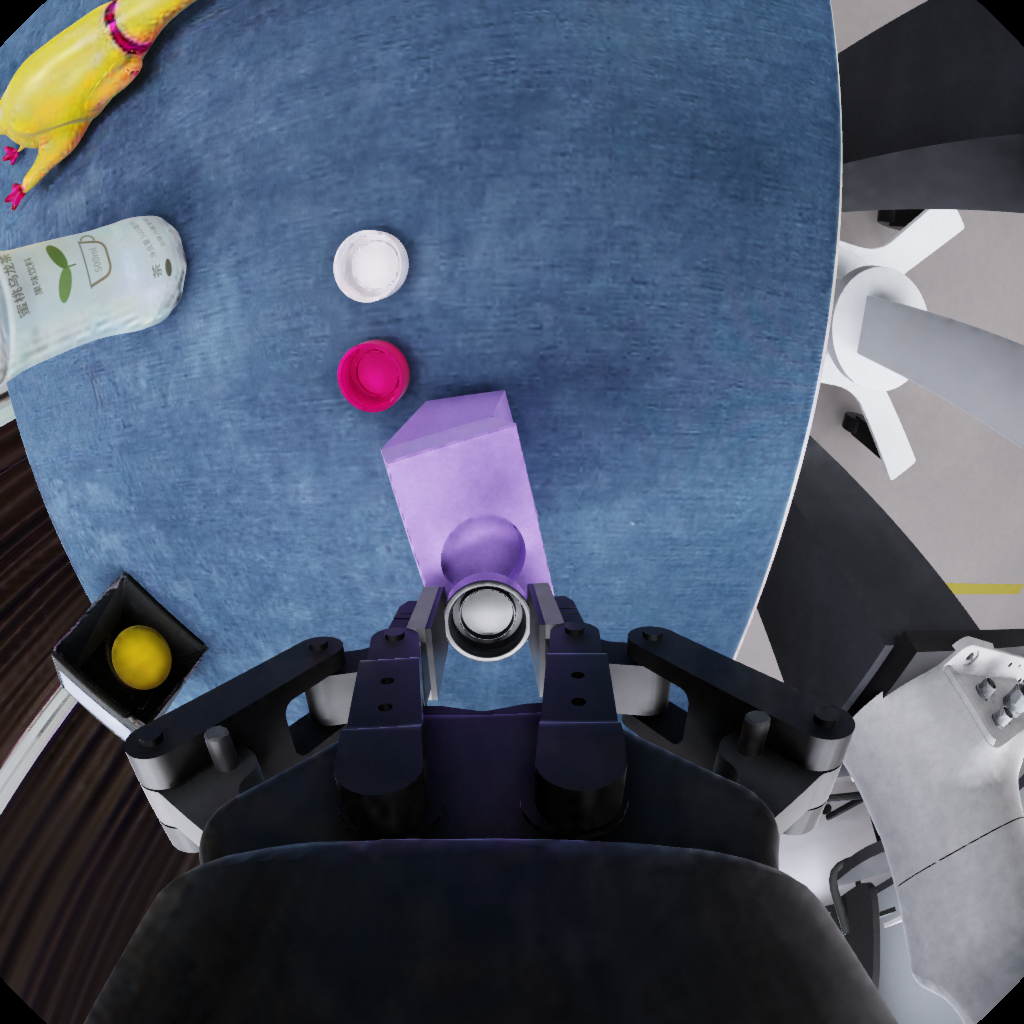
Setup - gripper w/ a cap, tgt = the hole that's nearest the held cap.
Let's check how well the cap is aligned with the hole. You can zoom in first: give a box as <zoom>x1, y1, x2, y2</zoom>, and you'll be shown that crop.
<zoom>290, 400, 610, 720</zoom>
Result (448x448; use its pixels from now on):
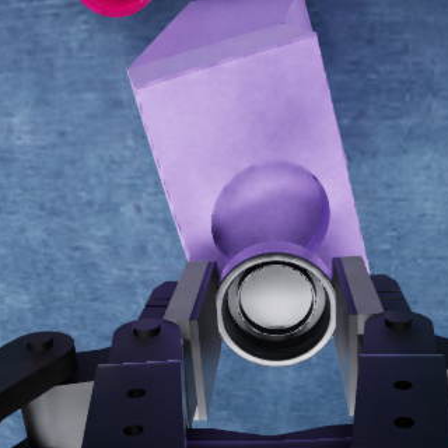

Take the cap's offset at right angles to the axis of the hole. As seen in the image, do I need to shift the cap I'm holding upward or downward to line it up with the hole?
upward

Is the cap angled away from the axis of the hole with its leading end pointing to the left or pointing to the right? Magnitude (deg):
16 degrees right

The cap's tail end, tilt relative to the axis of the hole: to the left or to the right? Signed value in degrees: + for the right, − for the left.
-16

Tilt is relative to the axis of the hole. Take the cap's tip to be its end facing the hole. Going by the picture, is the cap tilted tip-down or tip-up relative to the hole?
tip-down

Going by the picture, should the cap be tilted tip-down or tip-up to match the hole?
tip-up
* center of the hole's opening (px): [271, 220]
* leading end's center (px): [276, 295]
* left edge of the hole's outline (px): [211, 227]
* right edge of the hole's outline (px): [330, 213]
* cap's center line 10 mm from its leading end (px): [276, 311]
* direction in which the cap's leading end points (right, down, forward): [-0.05, -0.18, 0.98]
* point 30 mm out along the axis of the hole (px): [311, 270]
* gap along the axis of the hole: 5 mm
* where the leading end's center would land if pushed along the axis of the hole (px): [271, 287]
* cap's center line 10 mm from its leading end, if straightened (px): [288, 313]
